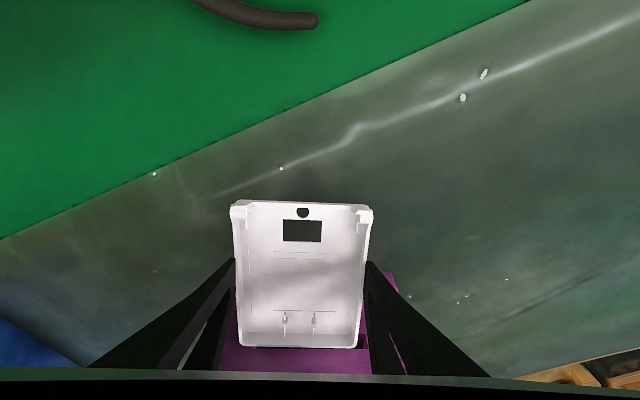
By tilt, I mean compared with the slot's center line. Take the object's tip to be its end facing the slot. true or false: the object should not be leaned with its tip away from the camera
false
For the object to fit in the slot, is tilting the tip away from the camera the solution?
Yes
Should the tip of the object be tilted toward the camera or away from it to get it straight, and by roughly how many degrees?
Away from the camera, 5°
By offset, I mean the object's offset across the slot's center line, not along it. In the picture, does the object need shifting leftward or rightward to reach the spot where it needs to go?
It needs shifting rightward.
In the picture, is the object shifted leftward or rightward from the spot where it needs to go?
It's shifted leftward.
